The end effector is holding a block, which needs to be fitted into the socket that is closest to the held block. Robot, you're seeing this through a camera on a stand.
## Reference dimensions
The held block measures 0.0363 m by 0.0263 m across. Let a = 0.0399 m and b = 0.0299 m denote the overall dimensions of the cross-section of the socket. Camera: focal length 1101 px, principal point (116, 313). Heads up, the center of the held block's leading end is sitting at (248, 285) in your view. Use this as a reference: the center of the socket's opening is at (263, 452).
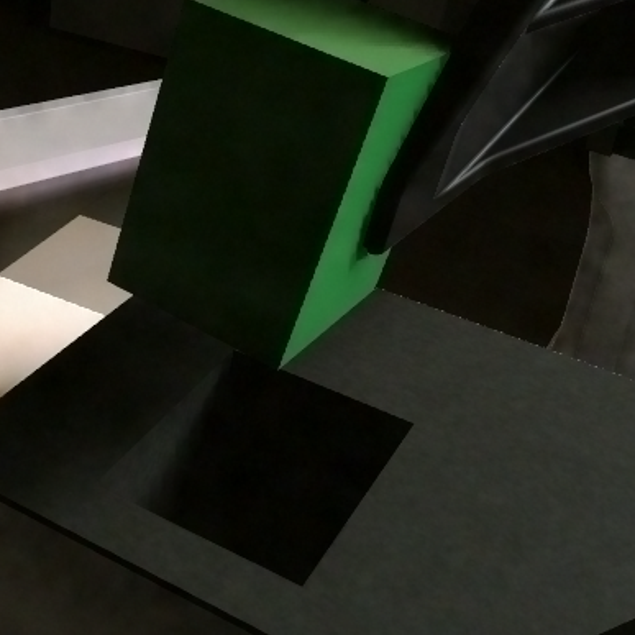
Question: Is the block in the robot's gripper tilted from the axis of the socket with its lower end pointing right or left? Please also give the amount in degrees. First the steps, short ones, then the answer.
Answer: Lower end at (248, 285)
30 mm back along its center line: (317, 87)
If it were straight, that would be at (283, 86)
The difference has a component of 33.5 px right
At about 7.79 px/mm, that's 33.5 / 7.79 = 4.3 mm
Its top leans asin(4.3 / 30) = 8° that way, so its lower end points left
Final answer: left, 8°
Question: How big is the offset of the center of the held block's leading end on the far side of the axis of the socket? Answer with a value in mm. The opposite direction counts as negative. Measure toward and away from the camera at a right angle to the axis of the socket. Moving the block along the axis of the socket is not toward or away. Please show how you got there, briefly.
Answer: Lower end at (248, 285), socket at (263, 452)
Gap along the axis ≈ 17.0 mm
Pushed straight in, it lands at (232, 381)
Its miss has a component of 63.5 px away from the camera
Scale that way ≈ 4.13 px/mm
Offset = 63.5 / 4.13 = 15.4 mm
Final answer: 15.4
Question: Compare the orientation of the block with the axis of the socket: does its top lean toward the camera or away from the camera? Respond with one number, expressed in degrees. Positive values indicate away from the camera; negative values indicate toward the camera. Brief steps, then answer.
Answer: If it were straight, the block would be seen about 60° from end-on
It's seen about 65° from end-on
Its top leans 65 - 60 = 5° away from the camera, so its lower end points toward the camera
Final answer: 5
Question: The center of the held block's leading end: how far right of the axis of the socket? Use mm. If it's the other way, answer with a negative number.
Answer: -6.2
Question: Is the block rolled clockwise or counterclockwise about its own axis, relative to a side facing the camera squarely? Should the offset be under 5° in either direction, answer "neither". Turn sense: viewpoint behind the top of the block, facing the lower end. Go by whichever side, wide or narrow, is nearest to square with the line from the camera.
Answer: clockwise
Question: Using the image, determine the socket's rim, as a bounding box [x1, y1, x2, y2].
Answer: [94, 349, 414, 586]
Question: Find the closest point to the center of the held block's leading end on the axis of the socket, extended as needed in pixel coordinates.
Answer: (283, 351)
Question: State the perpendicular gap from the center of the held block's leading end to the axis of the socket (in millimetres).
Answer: 16.6 mm
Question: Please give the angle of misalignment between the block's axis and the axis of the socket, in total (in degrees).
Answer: 10°
